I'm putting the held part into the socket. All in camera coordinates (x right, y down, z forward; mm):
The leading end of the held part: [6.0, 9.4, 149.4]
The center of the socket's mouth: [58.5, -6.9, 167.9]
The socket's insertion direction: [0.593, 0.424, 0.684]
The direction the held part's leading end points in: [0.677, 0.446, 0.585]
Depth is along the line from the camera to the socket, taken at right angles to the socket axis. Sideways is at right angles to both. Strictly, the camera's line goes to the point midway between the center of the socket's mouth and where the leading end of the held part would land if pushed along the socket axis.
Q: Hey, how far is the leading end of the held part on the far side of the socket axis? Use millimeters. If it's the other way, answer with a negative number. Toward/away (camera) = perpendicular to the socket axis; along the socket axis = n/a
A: 1.3
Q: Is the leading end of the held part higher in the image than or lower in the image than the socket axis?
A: lower
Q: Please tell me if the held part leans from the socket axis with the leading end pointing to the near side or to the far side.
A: near side
